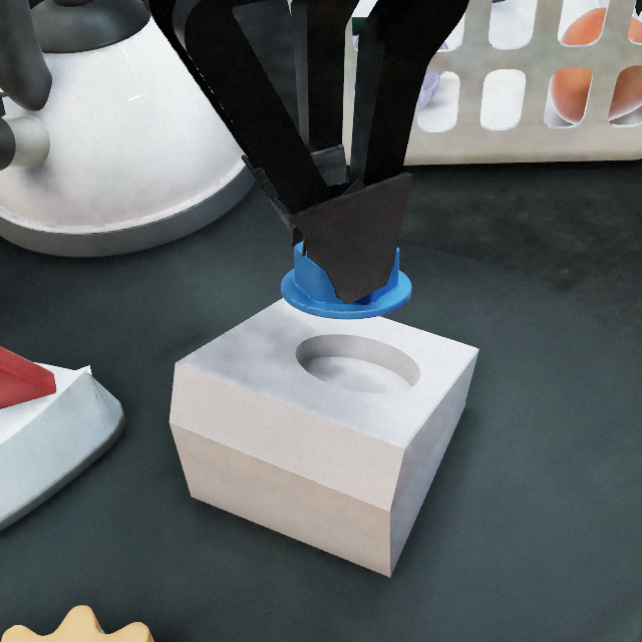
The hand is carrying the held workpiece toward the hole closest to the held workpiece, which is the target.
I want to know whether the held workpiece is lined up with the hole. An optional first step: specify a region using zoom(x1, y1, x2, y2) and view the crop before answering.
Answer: zoom(240, 190, 550, 500)
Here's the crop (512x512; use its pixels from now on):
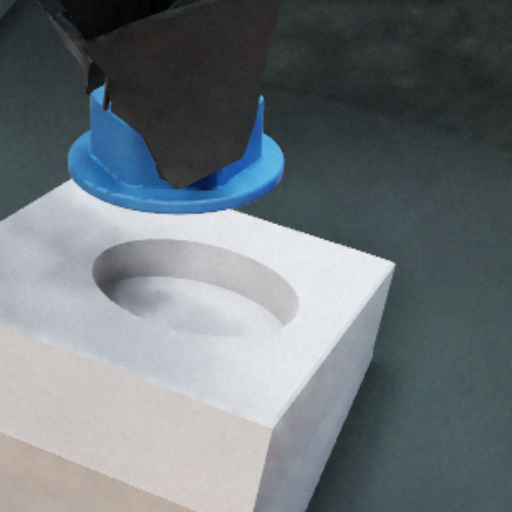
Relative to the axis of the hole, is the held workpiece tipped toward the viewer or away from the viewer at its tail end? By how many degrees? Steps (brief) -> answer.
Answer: If it were straight, the held workpiece would be seen about 69° from end-on
It's seen about 65° from end-on
Its tail end leans 69 - 65 = 4° toward the viewer, so its leading end points away from the viewer
So: 4° toward
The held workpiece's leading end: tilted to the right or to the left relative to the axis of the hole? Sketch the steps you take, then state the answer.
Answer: Leading end at (175, 167)
10 mm back along its center line: (176, 109)
If it were straight, that would be at (186, 108)
The difference has a component of 9.6 px to the left
At about 6.39 px/mm, that's 9.6 / 6.39 = 1.5 mm
Its tail end leans asin(1.5 / 10) = 9° that way, so its leading end points to the right
So: right
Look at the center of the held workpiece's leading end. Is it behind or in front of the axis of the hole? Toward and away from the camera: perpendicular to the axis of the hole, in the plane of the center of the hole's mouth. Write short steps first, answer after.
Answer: Leading end at (175, 167), hole at (195, 284)
Gap along the axis ≈ 21.5 mm
Pushed straight in, it lands at (153, 286)
Its miss has a component of 10.4 px toward the viewer
Scale that way ≈ 2.57 px/mm
Offset = 10.4 / 2.57 = 4.0 mm
So: in front
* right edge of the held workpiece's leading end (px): (283, 173)
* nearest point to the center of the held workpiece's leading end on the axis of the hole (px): (219, 167)
